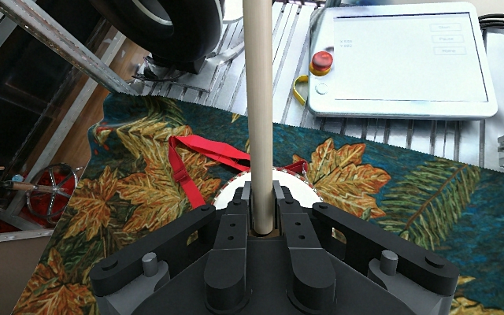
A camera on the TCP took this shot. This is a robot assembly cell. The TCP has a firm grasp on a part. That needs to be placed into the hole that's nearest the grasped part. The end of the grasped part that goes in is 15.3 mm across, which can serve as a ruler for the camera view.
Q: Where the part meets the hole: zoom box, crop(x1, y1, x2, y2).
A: crop(220, 180, 320, 280)
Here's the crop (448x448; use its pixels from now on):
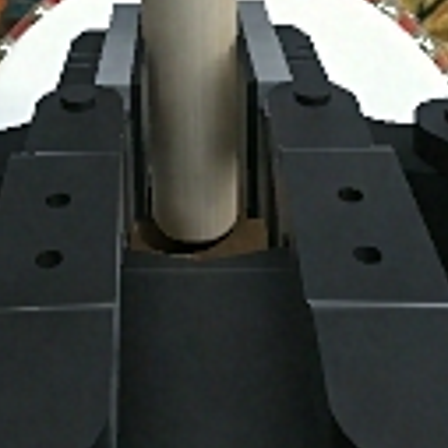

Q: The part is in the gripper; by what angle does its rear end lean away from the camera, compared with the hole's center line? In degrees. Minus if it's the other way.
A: -1

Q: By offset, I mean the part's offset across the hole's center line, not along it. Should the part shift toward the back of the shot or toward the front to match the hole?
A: Toward the back

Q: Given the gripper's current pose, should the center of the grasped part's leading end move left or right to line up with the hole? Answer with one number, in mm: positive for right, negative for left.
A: -1.7

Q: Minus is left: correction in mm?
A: -1.7 mm

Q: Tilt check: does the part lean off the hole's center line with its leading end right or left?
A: Left

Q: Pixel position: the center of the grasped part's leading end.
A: (194, 216)

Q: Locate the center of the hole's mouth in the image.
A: (185, 218)

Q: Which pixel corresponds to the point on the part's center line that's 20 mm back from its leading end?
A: (192, 120)

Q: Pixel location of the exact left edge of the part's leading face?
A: (153, 219)

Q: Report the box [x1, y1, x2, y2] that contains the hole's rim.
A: [135, 185, 236, 254]

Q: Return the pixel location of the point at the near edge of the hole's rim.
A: (190, 254)

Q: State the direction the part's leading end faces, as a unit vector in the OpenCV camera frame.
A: [0.04, 0.95, 0.32]

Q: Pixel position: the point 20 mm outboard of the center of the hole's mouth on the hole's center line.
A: (171, 123)

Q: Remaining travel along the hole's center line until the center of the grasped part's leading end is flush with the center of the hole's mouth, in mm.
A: 2.0 mm

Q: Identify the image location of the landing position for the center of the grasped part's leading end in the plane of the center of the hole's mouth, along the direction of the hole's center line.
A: (196, 226)

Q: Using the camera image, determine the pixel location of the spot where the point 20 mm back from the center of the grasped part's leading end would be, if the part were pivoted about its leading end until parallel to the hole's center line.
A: (181, 120)
